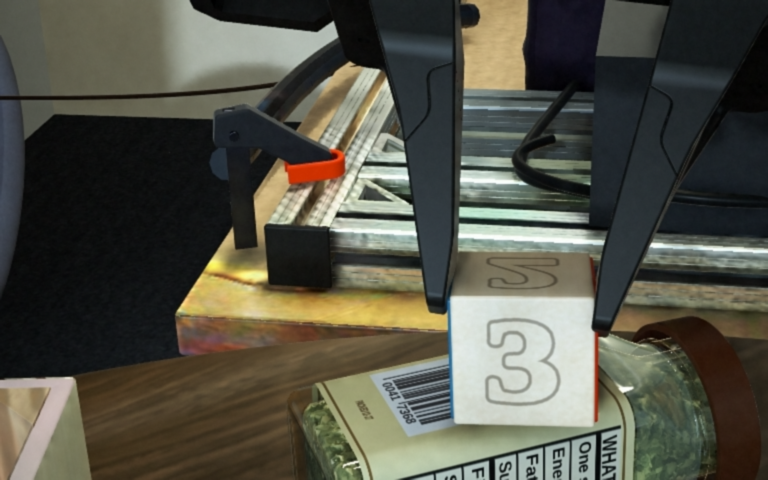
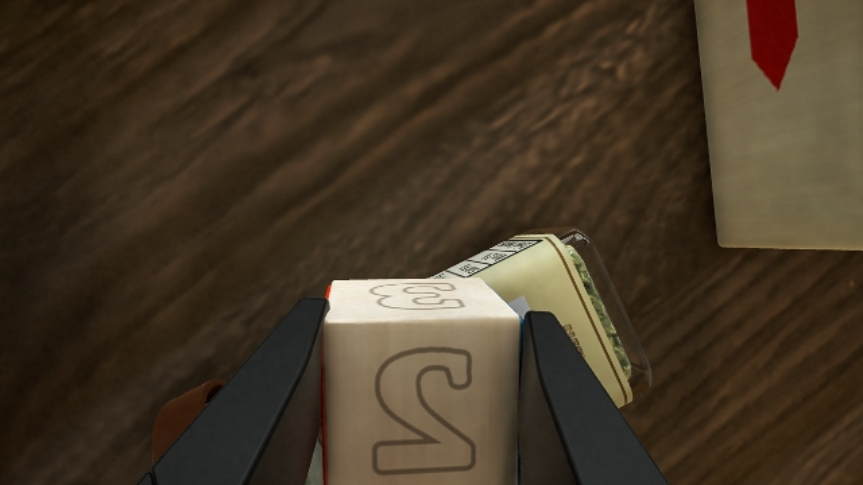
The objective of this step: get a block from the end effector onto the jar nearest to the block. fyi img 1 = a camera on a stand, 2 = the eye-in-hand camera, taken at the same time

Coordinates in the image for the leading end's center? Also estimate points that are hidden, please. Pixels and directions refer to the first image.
[524, 397]
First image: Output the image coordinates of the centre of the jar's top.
[501, 383]
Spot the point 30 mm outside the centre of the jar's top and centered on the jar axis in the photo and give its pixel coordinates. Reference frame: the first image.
[503, 268]
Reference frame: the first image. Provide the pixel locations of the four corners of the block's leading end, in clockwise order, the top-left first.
[457, 369], [592, 371], [597, 428], [449, 425]
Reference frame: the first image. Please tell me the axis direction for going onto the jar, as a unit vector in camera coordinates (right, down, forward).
[0.03, 0.90, 0.43]
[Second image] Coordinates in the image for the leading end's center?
[408, 349]
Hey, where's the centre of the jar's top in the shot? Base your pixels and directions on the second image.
[432, 403]
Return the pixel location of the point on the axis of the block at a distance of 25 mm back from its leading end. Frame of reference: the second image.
[418, 397]
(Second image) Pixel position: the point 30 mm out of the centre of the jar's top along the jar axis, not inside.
[450, 457]
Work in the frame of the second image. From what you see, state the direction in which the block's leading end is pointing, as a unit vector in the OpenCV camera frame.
[-0.11, -0.13, 0.99]
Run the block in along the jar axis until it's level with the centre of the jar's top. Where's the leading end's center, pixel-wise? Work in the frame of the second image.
[407, 345]
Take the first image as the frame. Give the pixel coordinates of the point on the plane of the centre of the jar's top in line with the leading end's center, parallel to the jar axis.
[523, 412]
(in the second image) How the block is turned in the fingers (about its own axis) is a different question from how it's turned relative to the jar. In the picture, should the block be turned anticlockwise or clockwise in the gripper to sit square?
clockwise
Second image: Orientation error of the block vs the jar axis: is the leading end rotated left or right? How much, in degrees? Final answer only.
Left, 1°
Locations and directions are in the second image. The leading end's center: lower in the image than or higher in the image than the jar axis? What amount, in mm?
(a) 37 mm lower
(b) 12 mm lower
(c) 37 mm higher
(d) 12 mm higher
d
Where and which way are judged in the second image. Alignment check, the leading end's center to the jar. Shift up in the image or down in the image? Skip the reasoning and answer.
Down
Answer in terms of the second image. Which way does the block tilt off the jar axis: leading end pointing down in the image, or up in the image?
Up
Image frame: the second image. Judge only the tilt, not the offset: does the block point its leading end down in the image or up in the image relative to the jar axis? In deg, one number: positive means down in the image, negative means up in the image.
-7
